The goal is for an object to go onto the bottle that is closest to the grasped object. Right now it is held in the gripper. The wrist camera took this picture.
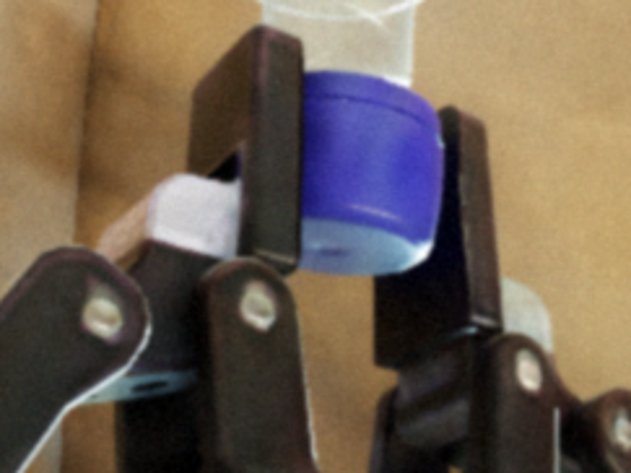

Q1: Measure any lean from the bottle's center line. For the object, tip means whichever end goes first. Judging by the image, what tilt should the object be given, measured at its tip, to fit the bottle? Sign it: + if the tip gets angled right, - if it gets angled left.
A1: -6°
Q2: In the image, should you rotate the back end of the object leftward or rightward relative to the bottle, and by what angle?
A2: Rightward, 6°
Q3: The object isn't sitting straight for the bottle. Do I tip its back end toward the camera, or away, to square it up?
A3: Away
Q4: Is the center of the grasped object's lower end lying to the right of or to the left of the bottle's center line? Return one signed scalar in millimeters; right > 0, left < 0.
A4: 1.5
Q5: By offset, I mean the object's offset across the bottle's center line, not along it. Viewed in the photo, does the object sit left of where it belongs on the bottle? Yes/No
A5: No
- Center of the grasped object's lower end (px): [346, 113]
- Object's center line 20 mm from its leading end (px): [329, 237]
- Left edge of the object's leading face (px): [252, 103]
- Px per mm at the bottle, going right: 6.5
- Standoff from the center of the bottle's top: 5.2 mm
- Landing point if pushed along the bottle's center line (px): [346, 81]
